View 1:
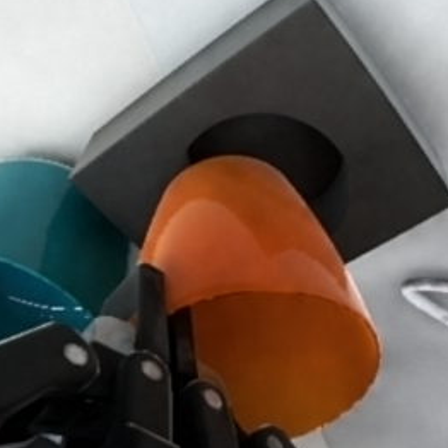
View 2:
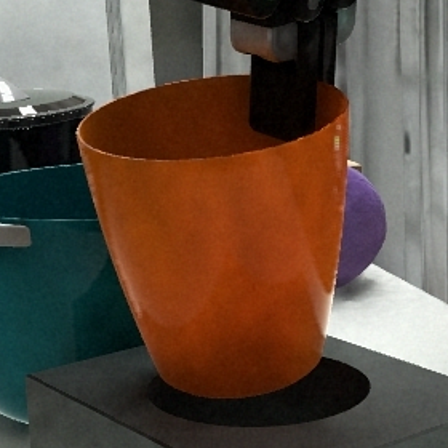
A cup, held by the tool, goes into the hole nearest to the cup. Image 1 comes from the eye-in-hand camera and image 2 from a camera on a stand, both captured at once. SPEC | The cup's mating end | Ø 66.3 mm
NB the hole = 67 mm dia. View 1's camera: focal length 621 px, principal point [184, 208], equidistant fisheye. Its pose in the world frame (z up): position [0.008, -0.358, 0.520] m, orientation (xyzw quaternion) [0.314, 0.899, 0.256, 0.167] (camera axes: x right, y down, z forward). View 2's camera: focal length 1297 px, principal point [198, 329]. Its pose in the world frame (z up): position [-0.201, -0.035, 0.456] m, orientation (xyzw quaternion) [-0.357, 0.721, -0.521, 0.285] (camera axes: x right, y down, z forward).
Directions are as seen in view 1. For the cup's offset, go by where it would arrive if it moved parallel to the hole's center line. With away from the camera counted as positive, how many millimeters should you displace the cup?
-6.7 mm
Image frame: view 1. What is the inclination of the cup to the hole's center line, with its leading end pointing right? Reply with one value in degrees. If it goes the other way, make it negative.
-10
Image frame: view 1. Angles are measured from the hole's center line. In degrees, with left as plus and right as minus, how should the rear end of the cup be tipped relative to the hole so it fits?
+10°
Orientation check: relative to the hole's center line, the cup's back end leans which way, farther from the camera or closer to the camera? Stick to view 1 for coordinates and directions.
farther
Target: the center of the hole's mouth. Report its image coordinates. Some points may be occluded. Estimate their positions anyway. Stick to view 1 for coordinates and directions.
[262, 193]
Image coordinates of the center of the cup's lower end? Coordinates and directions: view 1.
[227, 210]
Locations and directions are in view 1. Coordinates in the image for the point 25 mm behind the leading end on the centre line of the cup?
[234, 256]
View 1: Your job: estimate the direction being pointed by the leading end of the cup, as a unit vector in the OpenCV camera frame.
[-0.03, -0.62, 0.78]
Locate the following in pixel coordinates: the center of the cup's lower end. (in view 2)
[239, 358]
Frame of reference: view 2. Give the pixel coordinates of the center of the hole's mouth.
[258, 386]
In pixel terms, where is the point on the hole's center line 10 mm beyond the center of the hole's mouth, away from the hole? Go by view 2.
[257, 354]
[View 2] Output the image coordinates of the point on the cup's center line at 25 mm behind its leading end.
[230, 285]
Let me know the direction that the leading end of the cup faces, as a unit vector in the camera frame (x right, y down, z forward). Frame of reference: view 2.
[0.12, 0.89, 0.45]
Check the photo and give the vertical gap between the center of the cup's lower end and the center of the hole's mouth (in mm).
4.5
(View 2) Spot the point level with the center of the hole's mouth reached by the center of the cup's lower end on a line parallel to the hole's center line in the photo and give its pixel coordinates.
[239, 372]
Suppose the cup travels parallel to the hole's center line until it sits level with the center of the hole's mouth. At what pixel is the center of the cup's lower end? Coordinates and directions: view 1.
[228, 204]
